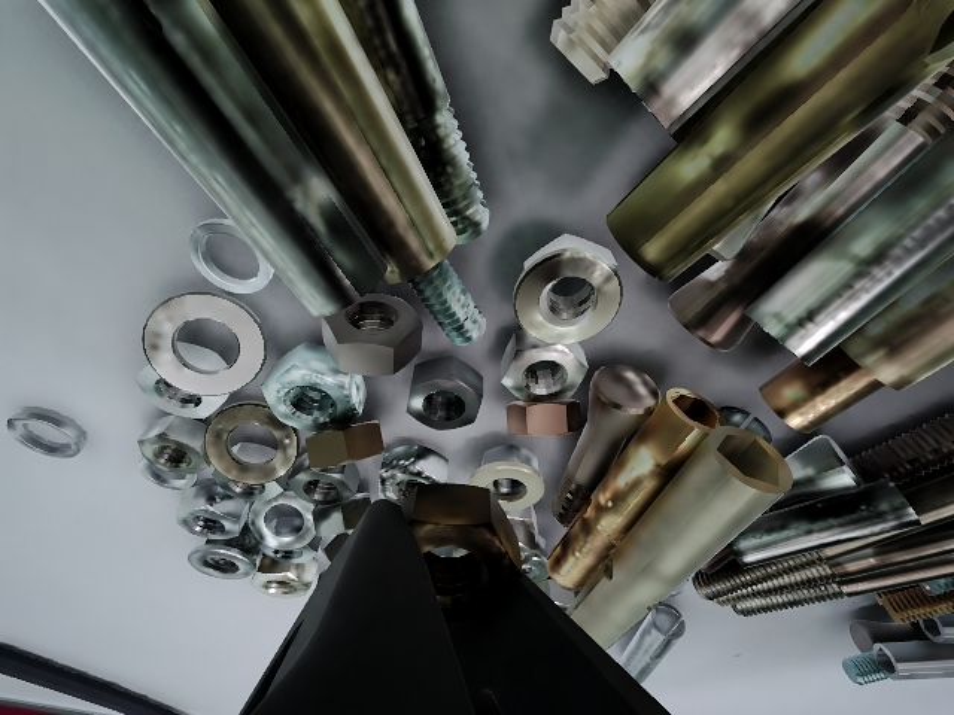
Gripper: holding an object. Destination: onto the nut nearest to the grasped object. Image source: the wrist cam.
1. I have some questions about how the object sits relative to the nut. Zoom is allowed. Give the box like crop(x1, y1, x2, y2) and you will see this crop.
crop(220, 290, 630, 700)
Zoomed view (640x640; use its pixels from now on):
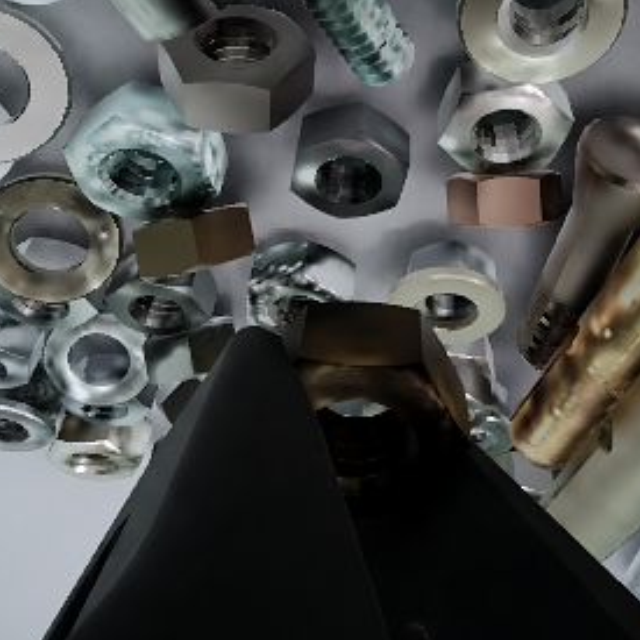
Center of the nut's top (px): [348, 181]
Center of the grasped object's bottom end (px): [359, 374]
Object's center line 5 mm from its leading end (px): [356, 423]
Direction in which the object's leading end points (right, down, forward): [-0.02, -0.37, 0.93]
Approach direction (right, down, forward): [0.01, -0.63, 0.78]
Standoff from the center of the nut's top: 24.4 mm
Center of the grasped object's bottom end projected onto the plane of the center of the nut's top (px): [371, 164]
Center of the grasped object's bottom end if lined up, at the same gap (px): [328, 390]
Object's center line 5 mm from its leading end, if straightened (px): [355, 436]
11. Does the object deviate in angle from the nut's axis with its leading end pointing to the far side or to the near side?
Far side
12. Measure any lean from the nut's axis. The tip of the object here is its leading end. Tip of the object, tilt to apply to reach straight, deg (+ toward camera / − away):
18°
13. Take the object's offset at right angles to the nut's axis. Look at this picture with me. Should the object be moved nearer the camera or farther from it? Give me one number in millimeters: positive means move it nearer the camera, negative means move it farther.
-2.8 mm
